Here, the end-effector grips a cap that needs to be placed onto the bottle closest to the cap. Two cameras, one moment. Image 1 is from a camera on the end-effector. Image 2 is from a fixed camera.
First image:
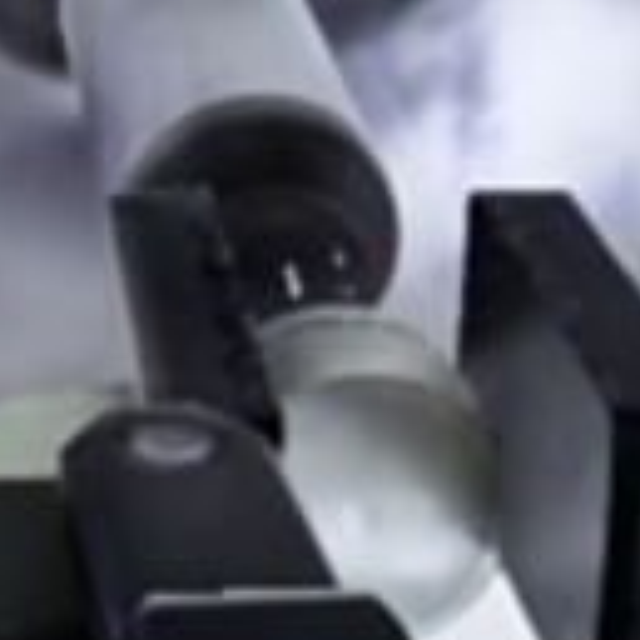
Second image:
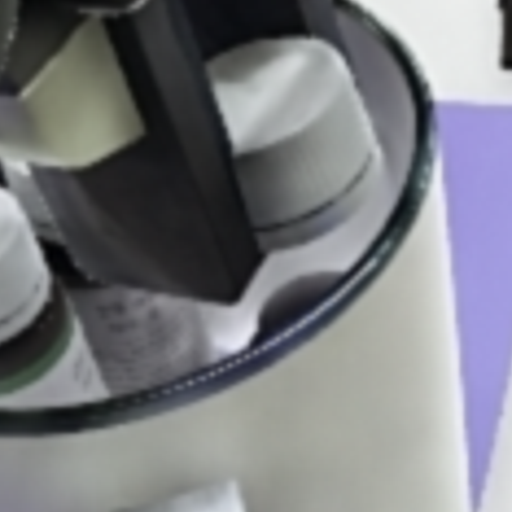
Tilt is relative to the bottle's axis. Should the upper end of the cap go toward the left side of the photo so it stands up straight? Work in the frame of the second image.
No

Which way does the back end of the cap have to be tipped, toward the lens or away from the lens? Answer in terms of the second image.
Toward the lens
